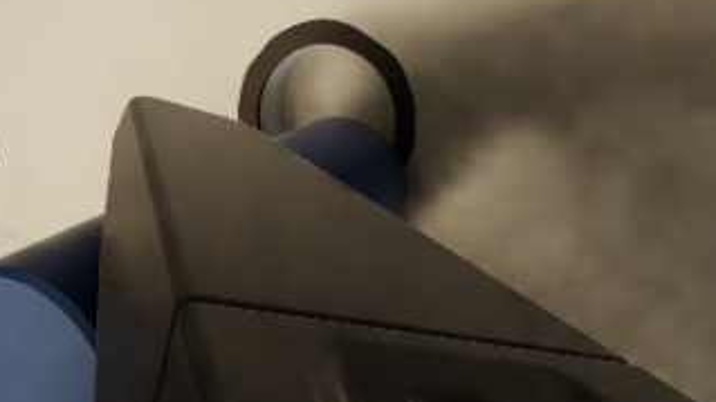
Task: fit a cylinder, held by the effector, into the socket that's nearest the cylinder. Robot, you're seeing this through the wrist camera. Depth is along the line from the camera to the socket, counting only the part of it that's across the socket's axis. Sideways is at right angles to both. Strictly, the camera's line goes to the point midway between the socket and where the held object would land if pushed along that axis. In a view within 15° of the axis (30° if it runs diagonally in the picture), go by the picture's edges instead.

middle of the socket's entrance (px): [323, 119]
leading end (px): [342, 185]
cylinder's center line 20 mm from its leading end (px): [254, 241]
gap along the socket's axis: 1.5 mm
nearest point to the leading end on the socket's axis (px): [319, 121]
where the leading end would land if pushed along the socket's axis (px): [347, 182]
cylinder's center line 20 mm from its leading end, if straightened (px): [269, 230]
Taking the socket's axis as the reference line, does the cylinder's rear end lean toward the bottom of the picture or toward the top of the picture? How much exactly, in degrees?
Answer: 1° down
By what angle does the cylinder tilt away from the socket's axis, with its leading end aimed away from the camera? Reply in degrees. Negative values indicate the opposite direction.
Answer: -6
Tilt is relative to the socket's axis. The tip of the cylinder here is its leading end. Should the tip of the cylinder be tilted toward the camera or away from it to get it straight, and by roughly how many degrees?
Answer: Away from the camera, 6°
